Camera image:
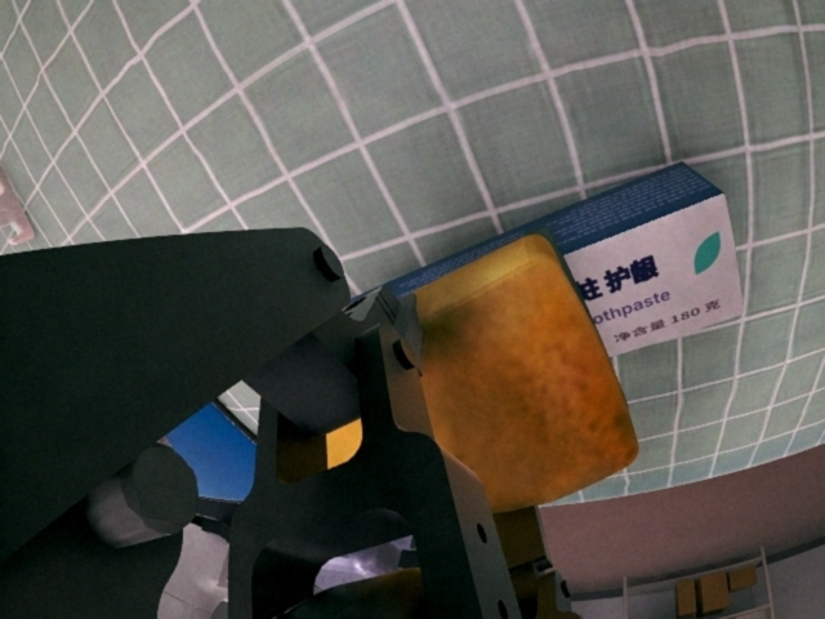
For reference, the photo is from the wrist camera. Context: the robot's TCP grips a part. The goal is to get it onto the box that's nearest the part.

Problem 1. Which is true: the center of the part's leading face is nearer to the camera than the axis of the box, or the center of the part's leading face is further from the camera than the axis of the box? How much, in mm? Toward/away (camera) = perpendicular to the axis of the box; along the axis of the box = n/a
nearer, 14.3 mm

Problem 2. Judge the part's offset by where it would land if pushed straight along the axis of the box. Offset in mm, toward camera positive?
14.3 mm

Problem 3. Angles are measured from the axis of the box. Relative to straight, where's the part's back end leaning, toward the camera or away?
It's leaning toward the camera.

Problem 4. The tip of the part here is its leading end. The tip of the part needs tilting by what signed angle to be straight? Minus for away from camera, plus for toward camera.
+14°

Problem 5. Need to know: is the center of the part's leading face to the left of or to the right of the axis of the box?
left

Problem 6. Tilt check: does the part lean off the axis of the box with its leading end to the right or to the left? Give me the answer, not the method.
right

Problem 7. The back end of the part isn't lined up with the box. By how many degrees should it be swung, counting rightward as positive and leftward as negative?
+5°
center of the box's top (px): [460, 354]
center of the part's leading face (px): [452, 382]
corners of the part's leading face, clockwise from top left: [290, 354], [545, 221], [628, 403], [389, 480]
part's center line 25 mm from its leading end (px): [436, 432]
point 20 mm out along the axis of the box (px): [455, 393]

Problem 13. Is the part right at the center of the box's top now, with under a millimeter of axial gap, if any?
no
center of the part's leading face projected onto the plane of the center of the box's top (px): [460, 327]
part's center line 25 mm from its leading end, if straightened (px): [441, 446]
